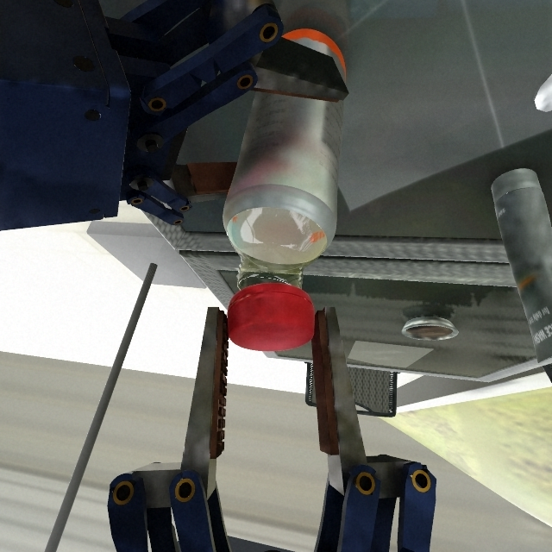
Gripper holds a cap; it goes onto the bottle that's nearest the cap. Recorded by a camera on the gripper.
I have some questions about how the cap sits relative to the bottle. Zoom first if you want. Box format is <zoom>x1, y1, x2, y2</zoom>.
<zoom>210, 240, 350, 380</zoom>
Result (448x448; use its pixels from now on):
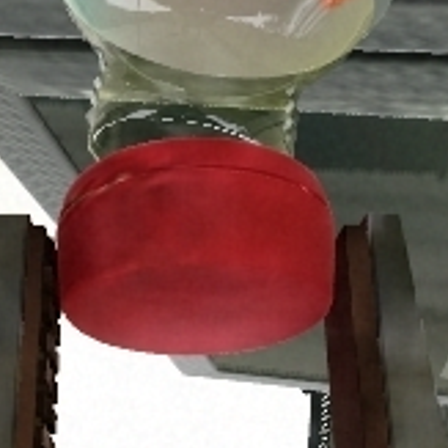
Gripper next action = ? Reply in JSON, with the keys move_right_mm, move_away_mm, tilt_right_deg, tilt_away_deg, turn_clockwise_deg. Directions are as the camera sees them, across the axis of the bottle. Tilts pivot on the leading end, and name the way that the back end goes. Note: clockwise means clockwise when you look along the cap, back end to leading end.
{"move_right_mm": -2.1, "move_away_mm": 0.3, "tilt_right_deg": -9, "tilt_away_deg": 7, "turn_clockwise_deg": 0}
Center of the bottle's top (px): (186, 161)
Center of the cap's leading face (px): (194, 198)
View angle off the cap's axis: 63°
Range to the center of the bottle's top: 14.2 cm
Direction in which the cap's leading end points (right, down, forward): [-0.03, -0.84, 0.54]
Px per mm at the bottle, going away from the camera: 2.6
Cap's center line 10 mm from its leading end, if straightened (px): (184, 264)
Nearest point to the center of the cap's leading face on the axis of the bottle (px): (180, 196)
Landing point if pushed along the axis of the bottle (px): (200, 163)
